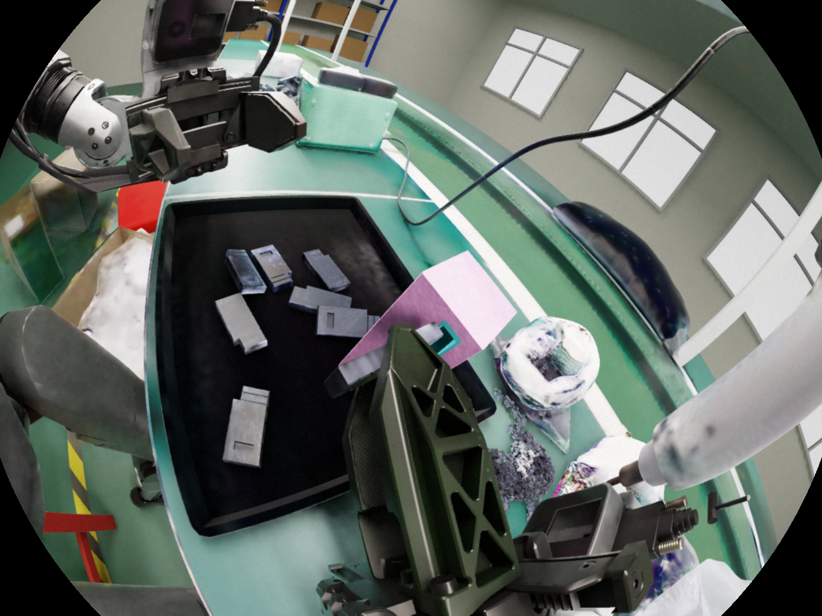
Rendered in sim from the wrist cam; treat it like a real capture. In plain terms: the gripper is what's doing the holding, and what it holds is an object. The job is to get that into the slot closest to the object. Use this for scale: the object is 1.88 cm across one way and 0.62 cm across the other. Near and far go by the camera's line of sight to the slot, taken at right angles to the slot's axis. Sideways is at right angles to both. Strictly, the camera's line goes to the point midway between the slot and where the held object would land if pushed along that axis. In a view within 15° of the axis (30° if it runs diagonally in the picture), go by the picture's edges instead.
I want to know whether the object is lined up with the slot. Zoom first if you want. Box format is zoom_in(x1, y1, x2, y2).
zoom_in(320, 290, 490, 460)
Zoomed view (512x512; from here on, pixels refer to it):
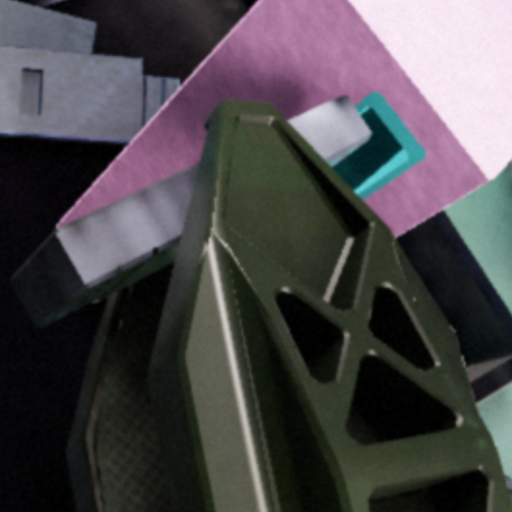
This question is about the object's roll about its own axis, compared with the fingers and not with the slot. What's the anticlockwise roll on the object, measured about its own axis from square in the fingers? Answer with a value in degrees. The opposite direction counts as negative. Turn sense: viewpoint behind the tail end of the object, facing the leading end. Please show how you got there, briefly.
Across its leading end, its midline runs from (303, 127) to (329, 169)
Square in the fingers, that would run from (301, 128) to (330, 168)
So it's rolled about 5° clockwise
So: -5
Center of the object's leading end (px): (316, 148)
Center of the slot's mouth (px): (342, 166)
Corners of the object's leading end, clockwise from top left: (265, 158), (345, 92), (373, 136), (290, 198)
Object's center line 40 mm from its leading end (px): (52, 282)
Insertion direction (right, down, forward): [0.61, -0.37, 0.70]
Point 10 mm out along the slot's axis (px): (295, 204)
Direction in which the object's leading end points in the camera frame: [0.68, -0.27, 0.69]
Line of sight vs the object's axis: 47 deg
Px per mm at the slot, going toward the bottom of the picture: 7.8
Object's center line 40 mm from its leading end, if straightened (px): (77, 324)
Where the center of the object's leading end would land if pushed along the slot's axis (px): (329, 138)
